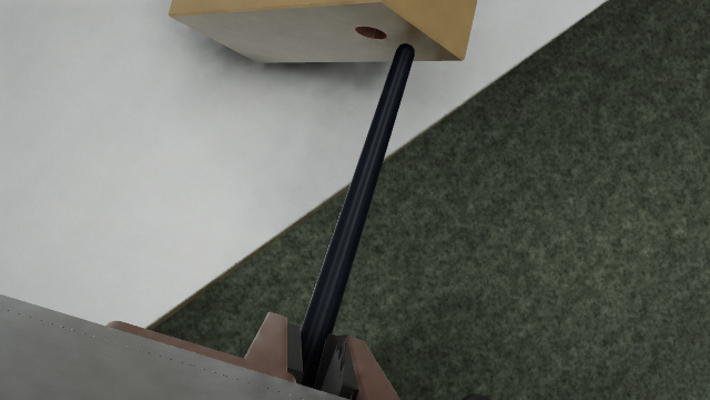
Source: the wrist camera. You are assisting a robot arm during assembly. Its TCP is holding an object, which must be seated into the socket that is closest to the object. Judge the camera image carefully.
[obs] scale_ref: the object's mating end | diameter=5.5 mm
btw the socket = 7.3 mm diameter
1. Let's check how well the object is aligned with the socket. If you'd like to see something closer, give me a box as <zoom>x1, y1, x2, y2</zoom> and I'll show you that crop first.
<zoom>330, 0, 510, 180</zoom>
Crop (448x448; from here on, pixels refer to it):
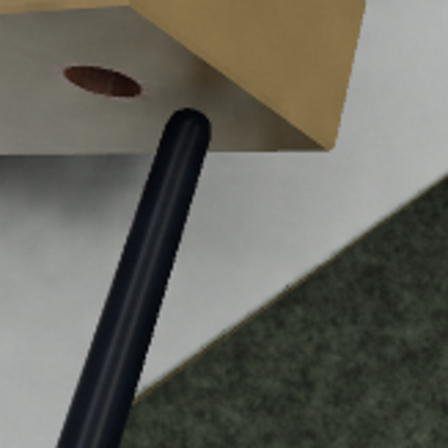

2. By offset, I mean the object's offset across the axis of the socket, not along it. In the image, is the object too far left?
No

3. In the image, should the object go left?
Yes

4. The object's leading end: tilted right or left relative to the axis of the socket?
Right

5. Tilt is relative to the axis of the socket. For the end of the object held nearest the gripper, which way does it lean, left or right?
left

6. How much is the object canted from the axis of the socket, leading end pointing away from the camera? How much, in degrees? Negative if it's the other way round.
-2

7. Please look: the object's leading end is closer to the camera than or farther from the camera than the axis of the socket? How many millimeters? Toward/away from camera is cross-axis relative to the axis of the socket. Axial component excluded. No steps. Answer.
0 mm
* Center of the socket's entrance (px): x=102, y=81
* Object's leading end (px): x=194, y=110
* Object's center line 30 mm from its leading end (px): x=95, y=424
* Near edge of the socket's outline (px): x=104, y=68
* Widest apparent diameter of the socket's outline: 80 px
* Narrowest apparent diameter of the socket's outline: 26 px
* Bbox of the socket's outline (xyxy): [64, 65, 141, 97]
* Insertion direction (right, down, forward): [0.22, -0.97, 0.12]
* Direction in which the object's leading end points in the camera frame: [0.30, -0.95, 0.09]
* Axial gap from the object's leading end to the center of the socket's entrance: 1 mm
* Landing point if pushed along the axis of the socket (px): x=196, y=102
